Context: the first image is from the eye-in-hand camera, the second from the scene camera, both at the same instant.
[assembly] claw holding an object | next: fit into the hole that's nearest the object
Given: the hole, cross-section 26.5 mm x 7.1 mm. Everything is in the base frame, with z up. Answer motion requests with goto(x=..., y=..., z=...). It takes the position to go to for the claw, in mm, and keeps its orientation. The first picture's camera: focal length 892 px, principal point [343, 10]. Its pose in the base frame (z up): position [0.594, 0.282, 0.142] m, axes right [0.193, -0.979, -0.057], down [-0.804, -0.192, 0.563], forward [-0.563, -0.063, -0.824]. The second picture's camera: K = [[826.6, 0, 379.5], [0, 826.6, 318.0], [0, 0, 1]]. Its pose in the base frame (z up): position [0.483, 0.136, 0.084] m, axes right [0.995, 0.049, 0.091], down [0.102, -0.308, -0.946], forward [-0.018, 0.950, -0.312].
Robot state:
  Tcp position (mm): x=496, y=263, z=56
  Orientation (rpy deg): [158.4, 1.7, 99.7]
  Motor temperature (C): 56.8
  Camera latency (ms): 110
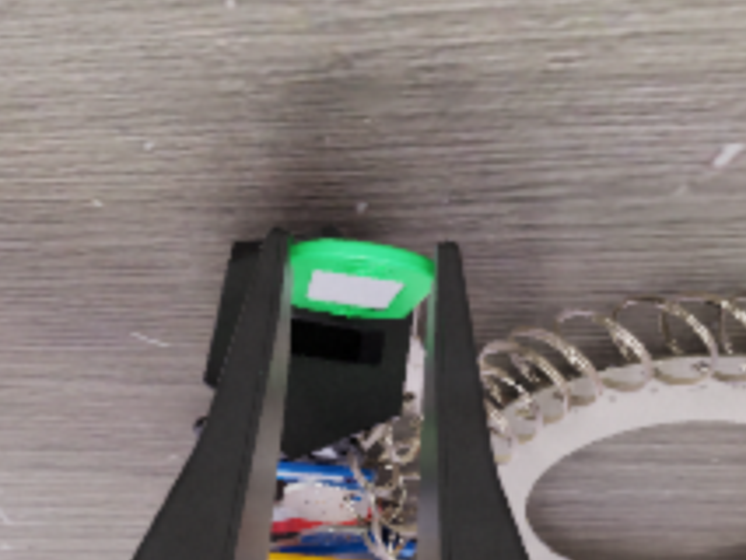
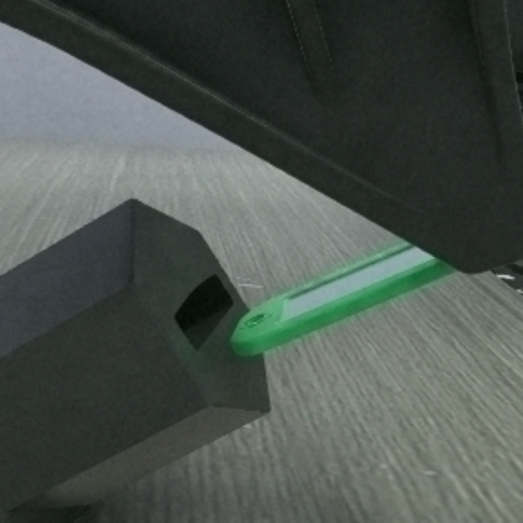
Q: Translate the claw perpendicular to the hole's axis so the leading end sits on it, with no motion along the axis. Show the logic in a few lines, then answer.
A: Now at x=496, y=263, z=56
Move by x=-3, y=4, z=5
x: 496 - 3 = 493
y: 263 + 4 = 267
z: 56 + 5 = 61
=> goto(x=493, y=267, z=61)
